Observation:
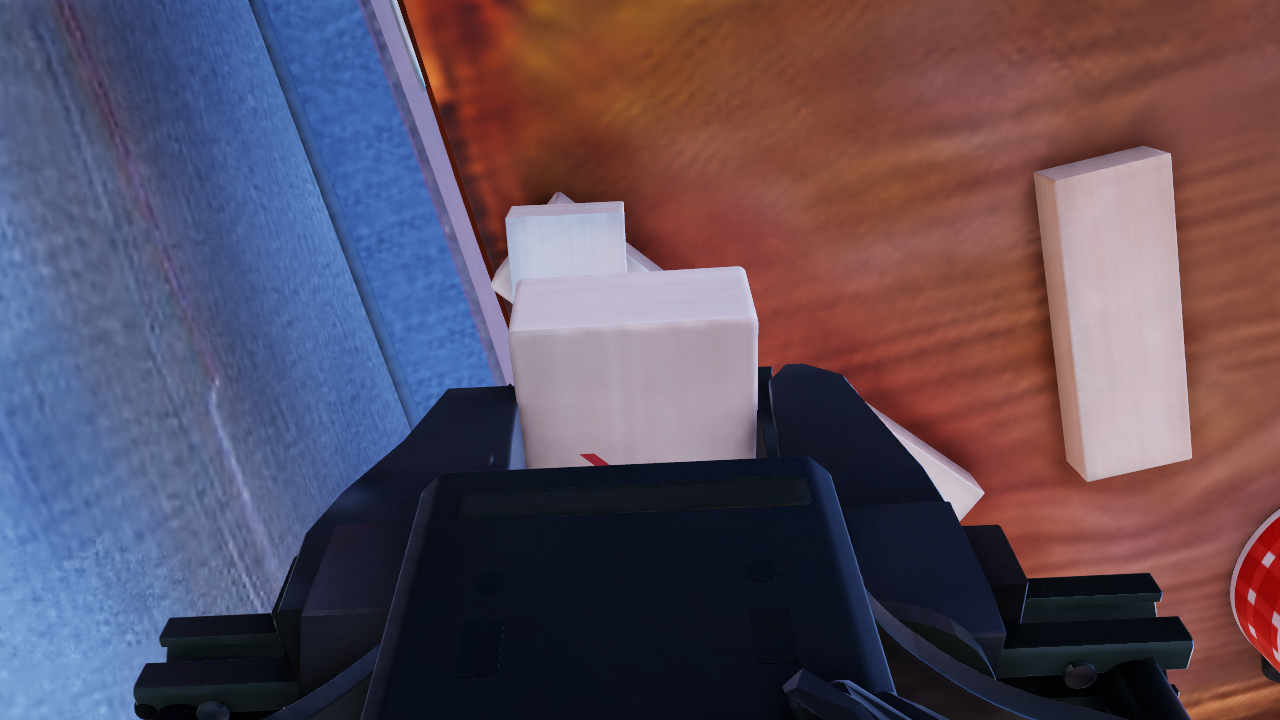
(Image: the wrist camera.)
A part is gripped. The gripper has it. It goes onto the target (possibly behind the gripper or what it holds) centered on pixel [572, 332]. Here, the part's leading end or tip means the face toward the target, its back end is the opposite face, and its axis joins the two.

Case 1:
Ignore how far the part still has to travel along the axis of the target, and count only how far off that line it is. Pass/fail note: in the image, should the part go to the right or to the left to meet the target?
To the left

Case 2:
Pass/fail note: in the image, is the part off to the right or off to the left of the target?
Off to the right

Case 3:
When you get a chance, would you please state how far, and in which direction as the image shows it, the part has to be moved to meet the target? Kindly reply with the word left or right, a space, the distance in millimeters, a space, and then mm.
left 14.1 mm

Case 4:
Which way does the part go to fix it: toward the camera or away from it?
Away from the camera, 18.8 mm.

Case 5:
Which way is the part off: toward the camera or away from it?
Toward the camera, 18.8 mm.

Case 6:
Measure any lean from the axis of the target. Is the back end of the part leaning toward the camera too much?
No

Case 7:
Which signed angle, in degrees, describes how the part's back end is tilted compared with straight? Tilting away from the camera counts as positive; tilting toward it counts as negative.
+11°
